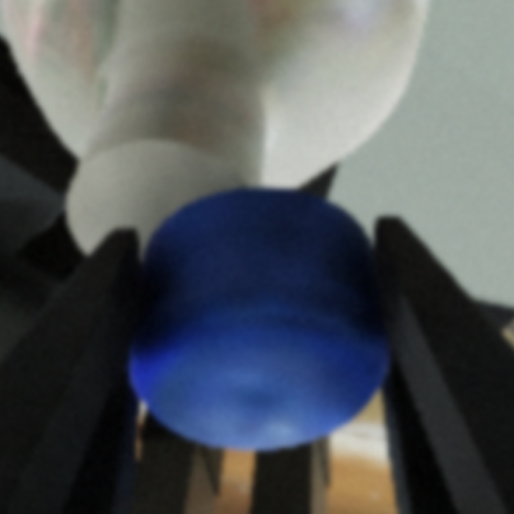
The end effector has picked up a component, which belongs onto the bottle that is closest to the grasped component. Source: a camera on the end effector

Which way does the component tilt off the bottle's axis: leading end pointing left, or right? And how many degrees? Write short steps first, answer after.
Leading end at (259, 268)
10 mm back along its center line: (260, 342)
If it were straight, that would be at (251, 336)
The difference has a component of 9.7 px right
At about 8.92 px/mm, that's 9.7 / 8.92 = 1.1 mm
Its back end leans asin(1.1 / 10) = 6° that way, so its leading end points left
=> Left, 6°

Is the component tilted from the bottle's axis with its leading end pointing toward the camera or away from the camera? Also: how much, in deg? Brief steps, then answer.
Leading end at (259, 268)
10 mm back along its center line: (260, 342)
If it were straight, that would be at (251, 336)
The difference has a component of 5.9 px away from the camera
At about 6.41 px/mm, that's 5.9 / 6.41 = 0.9 mm
Its back end leans asin(0.9 / 10) = 5° that way, so its leading end points toward the camera
=> Toward, 5°

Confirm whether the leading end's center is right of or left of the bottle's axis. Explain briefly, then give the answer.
Leading end at (259, 268), bottle at (162, 218)
Gap along the axis ≈ 4.8 mm
Pushed straight on, it lands at (262, 240)
Its miss has a component of 102.4 px right
Scale that way ≈ 7.93 px/mm
Offset = 102.4 / 7.93 = 12.9 mm
=> Right
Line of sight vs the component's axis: 51°
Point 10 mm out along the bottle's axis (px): (146, 278)
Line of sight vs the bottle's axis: 43°
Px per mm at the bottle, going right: 8.0
